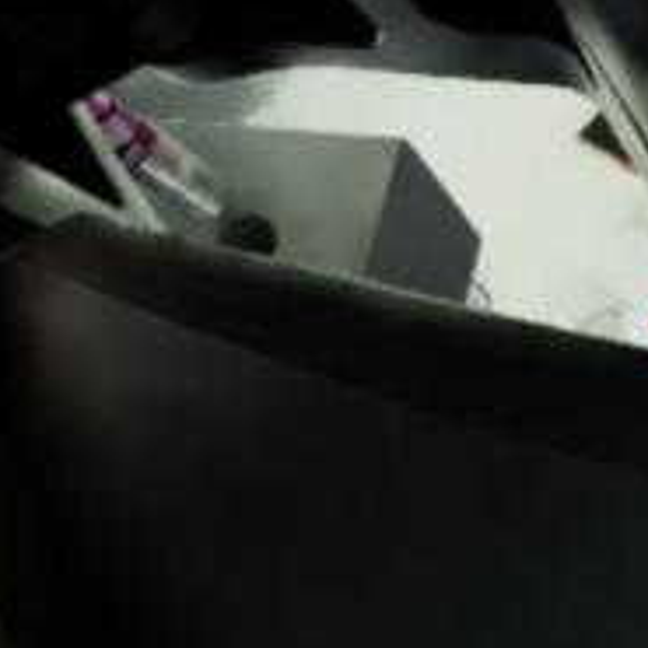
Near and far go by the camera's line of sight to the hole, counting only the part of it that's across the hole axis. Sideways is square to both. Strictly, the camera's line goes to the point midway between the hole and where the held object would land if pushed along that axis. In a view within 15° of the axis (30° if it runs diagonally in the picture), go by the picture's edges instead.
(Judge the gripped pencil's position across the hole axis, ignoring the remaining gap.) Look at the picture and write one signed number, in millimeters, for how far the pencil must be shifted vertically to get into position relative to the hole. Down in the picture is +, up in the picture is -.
+3.1 mm

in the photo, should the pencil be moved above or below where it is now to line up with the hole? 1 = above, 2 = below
2

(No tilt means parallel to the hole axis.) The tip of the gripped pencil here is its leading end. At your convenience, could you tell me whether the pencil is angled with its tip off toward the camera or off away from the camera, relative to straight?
Toward

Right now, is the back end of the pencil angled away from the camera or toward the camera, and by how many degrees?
Away from the camera, 7 degrees

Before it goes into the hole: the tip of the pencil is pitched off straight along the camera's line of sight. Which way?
Toward the lens

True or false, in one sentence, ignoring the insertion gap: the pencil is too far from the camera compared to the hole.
True, it is too far from the camera.

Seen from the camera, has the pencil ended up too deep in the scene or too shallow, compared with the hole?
Too deep

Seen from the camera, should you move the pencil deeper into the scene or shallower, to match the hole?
Shallower
